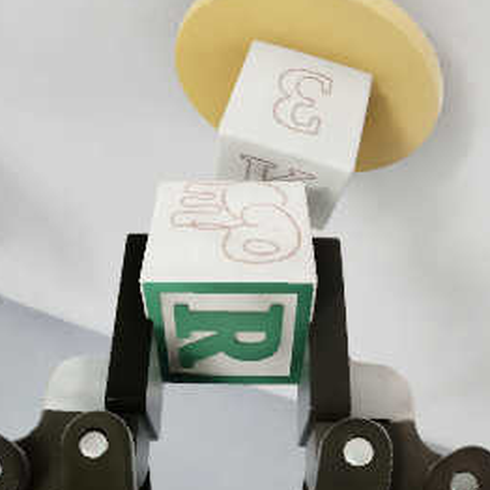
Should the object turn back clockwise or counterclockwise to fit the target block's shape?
clockwise

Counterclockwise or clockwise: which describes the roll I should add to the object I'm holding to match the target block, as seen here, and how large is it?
Clockwise, 10°.

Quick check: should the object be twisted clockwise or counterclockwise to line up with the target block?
clockwise

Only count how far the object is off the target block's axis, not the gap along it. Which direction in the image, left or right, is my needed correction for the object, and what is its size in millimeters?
Right, 5.9 mm

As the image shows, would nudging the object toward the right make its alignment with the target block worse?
No

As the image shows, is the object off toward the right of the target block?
No

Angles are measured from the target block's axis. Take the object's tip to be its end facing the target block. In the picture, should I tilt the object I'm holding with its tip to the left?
No

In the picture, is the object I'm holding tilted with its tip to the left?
Yes

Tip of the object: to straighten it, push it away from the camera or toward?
Toward
